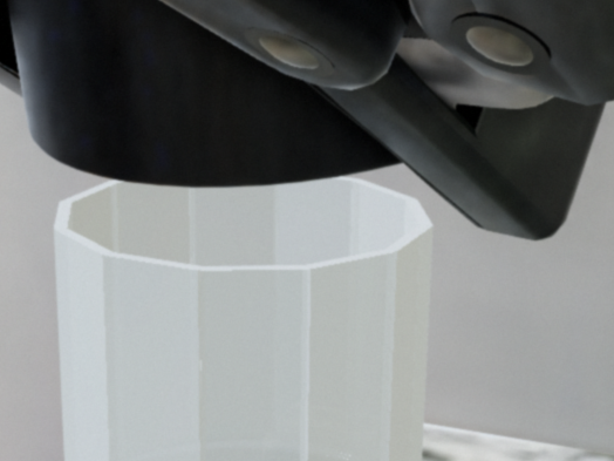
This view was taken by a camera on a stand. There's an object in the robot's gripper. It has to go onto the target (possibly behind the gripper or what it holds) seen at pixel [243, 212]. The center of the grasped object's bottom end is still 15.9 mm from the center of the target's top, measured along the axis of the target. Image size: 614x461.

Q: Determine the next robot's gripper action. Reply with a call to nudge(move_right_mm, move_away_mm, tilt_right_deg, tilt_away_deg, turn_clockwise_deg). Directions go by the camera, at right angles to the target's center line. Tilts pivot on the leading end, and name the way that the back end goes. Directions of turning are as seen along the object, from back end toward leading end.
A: nudge(-3.5, 17.7, 6, 5, 0)
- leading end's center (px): (278, 101)
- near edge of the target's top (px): (240, 271)
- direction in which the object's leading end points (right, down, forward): [0.08, 0.89, 0.45]
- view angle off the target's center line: 74°
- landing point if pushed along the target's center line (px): (276, 262)
